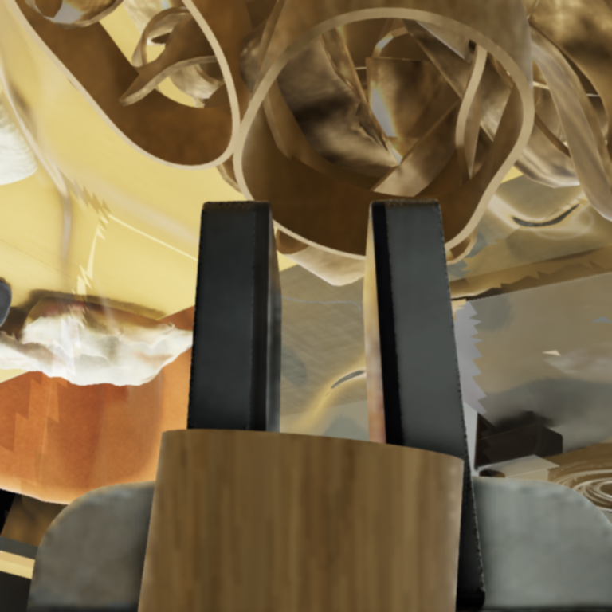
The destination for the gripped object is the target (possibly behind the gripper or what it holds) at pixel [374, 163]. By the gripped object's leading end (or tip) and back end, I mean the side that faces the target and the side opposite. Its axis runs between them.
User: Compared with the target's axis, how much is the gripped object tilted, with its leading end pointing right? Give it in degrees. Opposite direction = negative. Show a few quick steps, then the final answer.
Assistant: Leading end at (325, 456)
10 mm back along its center line: (323, 579)
If it were straight, that would be at (305, 577)
The difference has a component of 18.1 px right
At about 12.31 px/mm, that's 18.1 / 12.31 = 1.5 mm
Its back end leans asin(1.5 / 10) = 9° that way, so its leading end points left
Final answer: -9
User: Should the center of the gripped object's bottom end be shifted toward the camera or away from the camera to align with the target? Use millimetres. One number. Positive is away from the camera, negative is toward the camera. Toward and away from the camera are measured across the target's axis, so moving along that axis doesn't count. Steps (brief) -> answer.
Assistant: Leading end at (325, 456), target at (374, 163)
Gap along the axis ≈ 40.1 mm
Pushed straight on, it lands at (383, 116)
Its miss has a component of 48.4 px toward the camera
Scale that way ≈ 5.84 px/mm
Offset = 48.4 / 5.84 = 8.3 mm
Final answer: 8.3
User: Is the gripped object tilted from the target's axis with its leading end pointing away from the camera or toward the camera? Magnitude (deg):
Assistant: toward, 14°
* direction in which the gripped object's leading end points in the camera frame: [0.03, -0.97, 0.26]
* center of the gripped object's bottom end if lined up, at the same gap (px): (320, 481)
